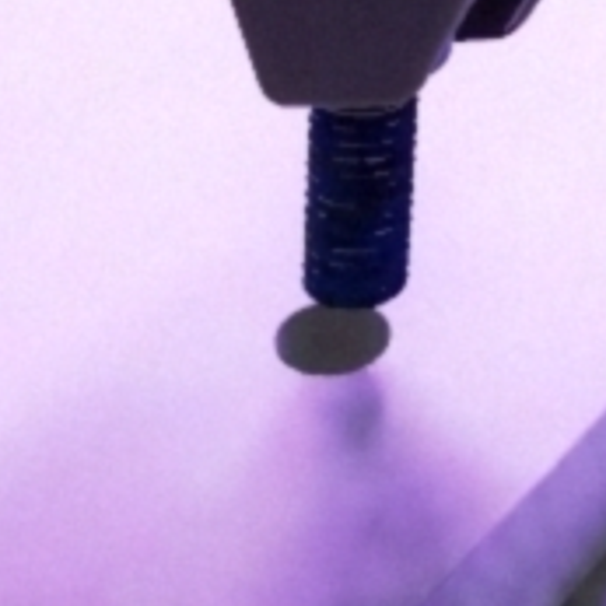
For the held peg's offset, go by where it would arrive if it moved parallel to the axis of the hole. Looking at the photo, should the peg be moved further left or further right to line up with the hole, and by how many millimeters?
Further left, 1.9 mm
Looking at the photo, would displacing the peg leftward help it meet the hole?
Yes
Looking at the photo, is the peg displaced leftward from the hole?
No
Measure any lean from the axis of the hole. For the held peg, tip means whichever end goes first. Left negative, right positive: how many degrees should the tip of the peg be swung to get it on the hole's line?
5°
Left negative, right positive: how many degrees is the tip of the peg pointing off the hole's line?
-5°
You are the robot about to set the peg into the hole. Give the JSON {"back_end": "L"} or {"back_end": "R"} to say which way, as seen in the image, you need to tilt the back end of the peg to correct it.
{"back_end": "L"}
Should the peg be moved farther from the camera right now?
Yes
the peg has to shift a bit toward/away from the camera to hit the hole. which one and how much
away, 2.9 mm
